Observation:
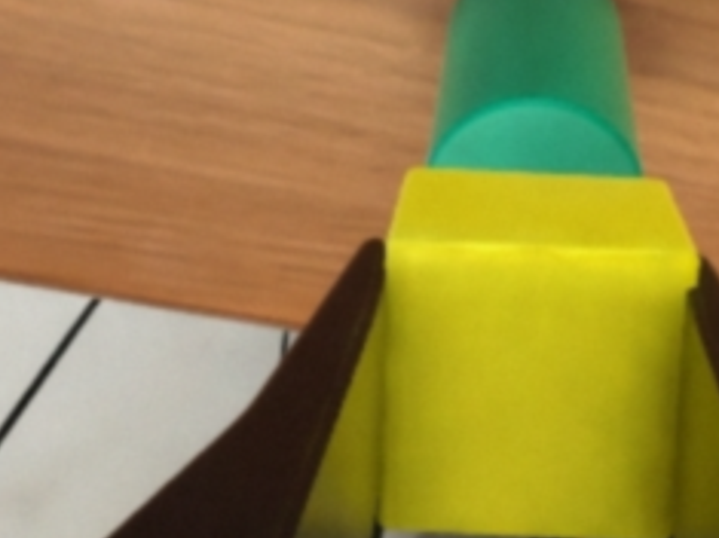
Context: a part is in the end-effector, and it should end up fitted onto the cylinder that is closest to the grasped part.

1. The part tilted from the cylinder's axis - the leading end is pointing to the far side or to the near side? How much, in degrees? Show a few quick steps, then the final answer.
Leading end at [529, 299]
20 mm back along its center line: [529, 365]
If it were straight, that would be at [527, 402]
The difference has a component of 34.5 px to the near side
At about 8.24 px/mm, that's 34.5 / 8.24 = 4.2 mm
Its tail end leans asin(4.2 / 20) = 12° that way, so its leading end points to the far side
Answer: Far side, 12°
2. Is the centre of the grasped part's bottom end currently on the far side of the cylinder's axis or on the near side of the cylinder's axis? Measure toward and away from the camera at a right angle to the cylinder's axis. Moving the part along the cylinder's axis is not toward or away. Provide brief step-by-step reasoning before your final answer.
Leading end at [529, 299], cylinder at [533, 202]
Gap along the axis ≈ 28.7 mm
Pushed straight on, it lands at [531, 185]
Its miss has a component of 16.4 px to the near side
Scale that way ≈ 6.82 px/mm
Offset = 16.4 / 6.82 = 2.4 mm
Answer: Near side
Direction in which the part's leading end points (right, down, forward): [0.00, -0.30, 0.95]
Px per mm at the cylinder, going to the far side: 6.8
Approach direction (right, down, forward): [0.01, -0.50, 0.87]
